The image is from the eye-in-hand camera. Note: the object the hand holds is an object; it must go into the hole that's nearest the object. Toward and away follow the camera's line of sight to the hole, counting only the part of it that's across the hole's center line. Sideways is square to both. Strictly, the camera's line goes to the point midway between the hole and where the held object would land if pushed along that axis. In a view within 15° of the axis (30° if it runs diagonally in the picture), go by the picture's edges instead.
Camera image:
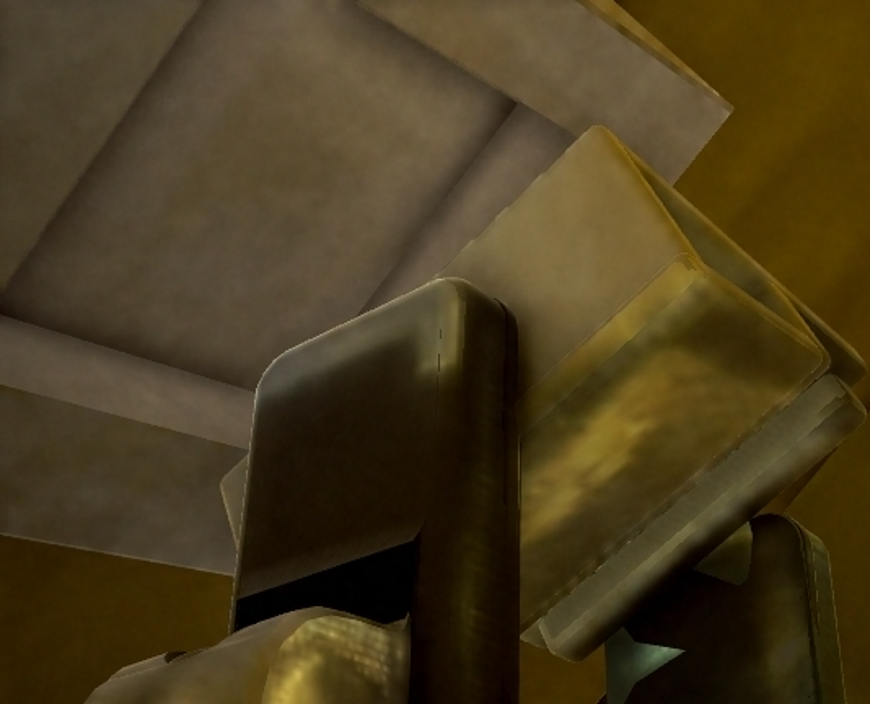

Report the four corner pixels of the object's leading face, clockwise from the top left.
[212, 480], [594, 115], [854, 346], [533, 624]

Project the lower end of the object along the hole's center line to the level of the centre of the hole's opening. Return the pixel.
[437, 253]

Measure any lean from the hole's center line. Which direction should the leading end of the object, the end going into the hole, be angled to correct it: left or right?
left

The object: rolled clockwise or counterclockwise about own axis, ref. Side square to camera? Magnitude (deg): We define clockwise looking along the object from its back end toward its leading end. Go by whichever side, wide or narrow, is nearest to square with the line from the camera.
21° counterclockwise

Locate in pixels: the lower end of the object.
[559, 408]

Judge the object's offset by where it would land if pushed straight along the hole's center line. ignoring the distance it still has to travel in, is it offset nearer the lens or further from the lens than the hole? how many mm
further from the lens, 11.3 mm

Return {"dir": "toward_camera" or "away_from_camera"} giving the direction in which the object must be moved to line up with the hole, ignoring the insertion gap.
{"dir": "toward_camera"}

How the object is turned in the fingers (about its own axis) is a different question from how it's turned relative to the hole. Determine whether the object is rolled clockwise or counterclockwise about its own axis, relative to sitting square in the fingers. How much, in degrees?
1° counterclockwise

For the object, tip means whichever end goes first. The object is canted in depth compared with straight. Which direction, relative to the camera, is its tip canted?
Away from the camera

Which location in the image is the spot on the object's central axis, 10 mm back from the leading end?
[600, 487]

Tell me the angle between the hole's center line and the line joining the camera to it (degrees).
42

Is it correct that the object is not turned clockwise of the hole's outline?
No

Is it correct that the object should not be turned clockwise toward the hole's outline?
Yes

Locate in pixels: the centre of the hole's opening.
[296, 246]
